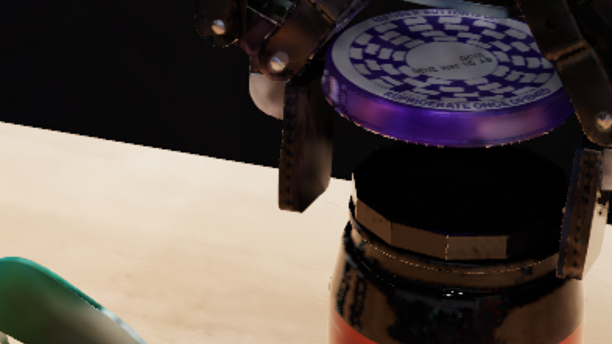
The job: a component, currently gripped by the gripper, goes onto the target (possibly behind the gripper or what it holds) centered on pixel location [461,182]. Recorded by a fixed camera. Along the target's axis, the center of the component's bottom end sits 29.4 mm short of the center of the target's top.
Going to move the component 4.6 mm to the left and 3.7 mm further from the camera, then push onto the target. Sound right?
No. That move goes the wrong way. Shift the component 4.6 mm to the right and 3.7 mm further from the camera. Then push it straight on.
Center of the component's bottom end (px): [449, 88]
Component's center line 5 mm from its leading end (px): [450, 71]
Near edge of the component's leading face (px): [445, 148]
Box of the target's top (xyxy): [352, 134, 571, 236]
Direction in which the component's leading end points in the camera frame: [-0.01, 0.89, 0.45]
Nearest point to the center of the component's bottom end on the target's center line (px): [467, 83]
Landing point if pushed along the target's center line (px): [444, 187]
